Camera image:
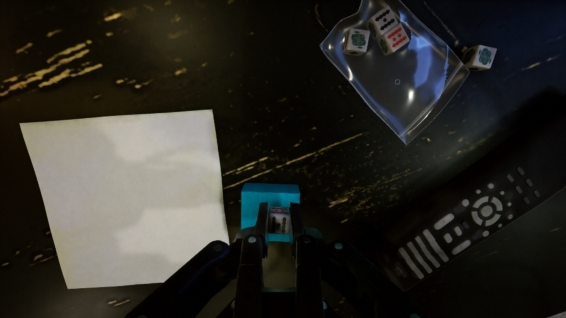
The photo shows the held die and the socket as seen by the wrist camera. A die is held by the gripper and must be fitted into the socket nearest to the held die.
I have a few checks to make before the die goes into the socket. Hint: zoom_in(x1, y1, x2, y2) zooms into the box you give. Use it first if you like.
zoom_in(230, 160, 330, 260)
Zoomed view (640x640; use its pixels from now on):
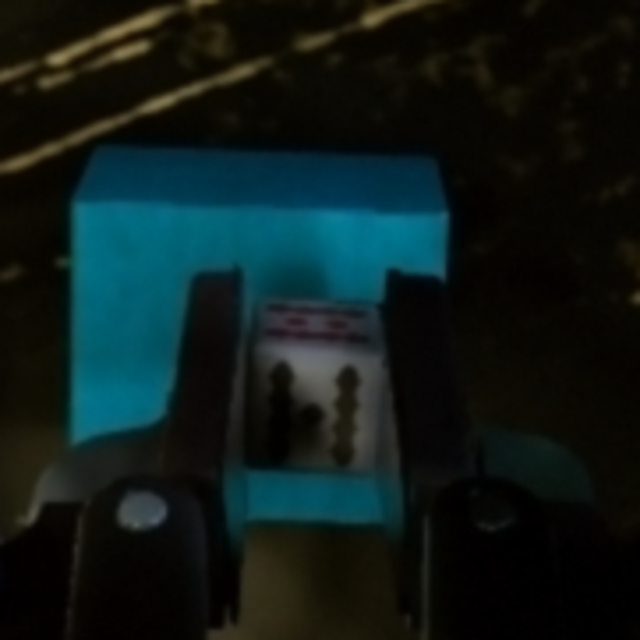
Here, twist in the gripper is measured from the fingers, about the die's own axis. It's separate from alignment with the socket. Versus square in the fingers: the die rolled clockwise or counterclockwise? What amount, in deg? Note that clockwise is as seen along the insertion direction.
3° clockwise
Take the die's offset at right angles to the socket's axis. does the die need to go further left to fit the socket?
no
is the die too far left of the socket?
yes
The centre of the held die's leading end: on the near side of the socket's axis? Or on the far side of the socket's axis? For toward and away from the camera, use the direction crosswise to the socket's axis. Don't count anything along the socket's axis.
near side
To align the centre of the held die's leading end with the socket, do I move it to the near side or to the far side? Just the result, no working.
far side
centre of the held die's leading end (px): (312, 357)
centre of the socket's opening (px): (331, 363)
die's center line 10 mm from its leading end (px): (312, 393)
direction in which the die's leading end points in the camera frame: [-0.01, -0.20, 0.98]
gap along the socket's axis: 12.1 mm
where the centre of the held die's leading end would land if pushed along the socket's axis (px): (312, 318)
